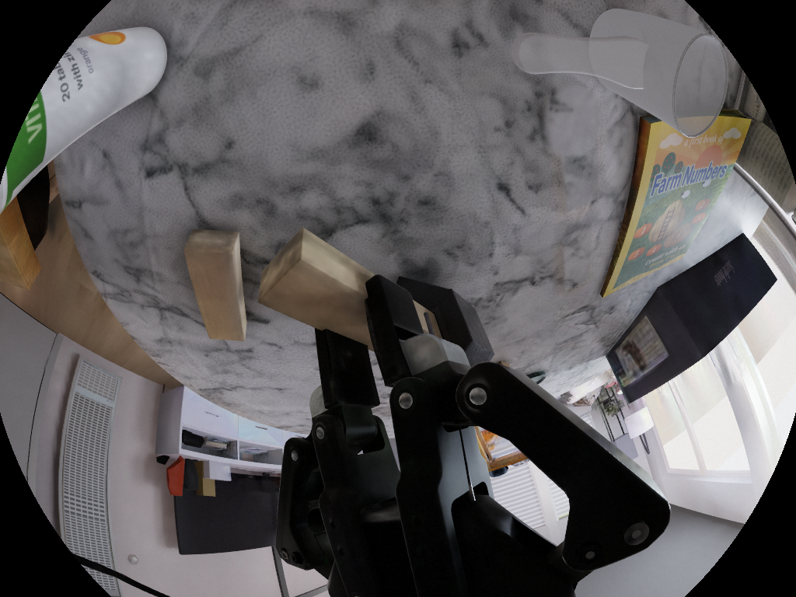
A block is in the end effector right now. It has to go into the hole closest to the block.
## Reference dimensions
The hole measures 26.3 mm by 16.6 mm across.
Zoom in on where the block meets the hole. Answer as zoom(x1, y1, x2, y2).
zoom(210, 180, 440, 410)
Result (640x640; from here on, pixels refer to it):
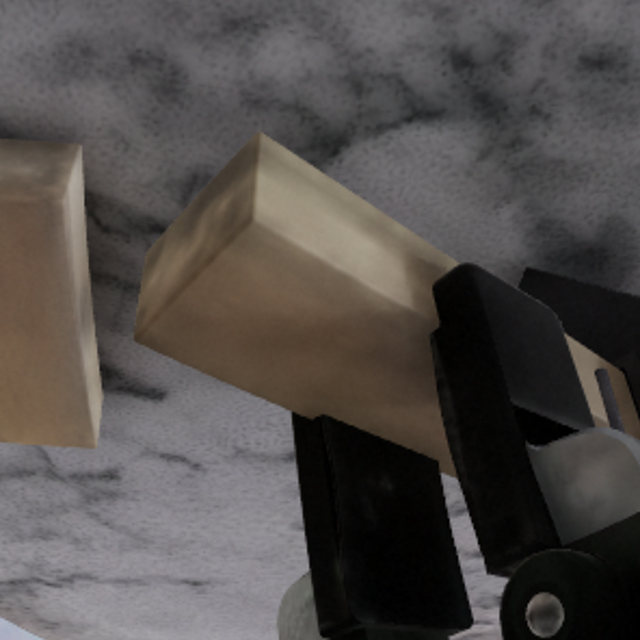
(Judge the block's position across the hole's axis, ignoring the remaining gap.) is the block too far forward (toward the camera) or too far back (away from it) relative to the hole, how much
too far forward, 3 mm
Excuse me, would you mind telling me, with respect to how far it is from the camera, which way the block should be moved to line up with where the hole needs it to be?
Farther from the camera
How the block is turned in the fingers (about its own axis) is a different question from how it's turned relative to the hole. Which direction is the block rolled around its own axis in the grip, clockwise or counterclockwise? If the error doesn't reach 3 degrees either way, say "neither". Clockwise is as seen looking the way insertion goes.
neither
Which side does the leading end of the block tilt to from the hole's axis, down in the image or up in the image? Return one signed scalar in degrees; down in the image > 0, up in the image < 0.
1
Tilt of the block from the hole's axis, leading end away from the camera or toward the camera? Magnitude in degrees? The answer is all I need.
1 degree toward
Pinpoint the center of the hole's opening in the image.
(576, 441)
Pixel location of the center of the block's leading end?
(577, 441)
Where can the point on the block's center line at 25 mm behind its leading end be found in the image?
(481, 391)
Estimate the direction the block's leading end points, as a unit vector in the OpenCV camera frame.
[0.62, 0.39, 0.68]
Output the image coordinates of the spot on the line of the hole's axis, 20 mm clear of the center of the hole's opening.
(505, 406)
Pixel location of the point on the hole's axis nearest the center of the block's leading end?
(565, 435)
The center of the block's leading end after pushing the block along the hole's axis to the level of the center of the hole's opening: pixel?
(589, 446)
